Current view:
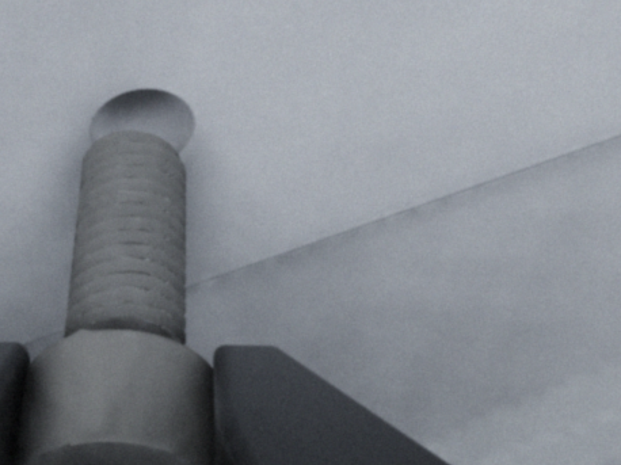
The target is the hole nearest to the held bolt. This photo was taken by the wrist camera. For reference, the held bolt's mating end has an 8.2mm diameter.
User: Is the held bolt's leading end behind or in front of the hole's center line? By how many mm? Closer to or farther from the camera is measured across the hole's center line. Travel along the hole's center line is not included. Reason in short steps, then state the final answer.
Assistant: Leading end at [134, 168], hole at [142, 130]
Gap along the axis ≈ 8.1 mm
Pushed straight in, it lands at [123, 101]
Its miss has a component of 31.9 px toward the viewer
Scale that way ≈ 8.7 px/mm
Offset = 31.9 / 8.7 = 3.7 mm
Final answer: In front, 3.7 mm
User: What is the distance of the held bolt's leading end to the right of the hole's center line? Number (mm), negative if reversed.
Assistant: -1.2
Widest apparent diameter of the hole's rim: 104 px
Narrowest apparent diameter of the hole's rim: 76 px
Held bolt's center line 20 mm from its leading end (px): [122, 383]
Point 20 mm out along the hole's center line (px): [174, 314]
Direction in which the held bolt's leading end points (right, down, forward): [0.07, -0.69, 0.72]
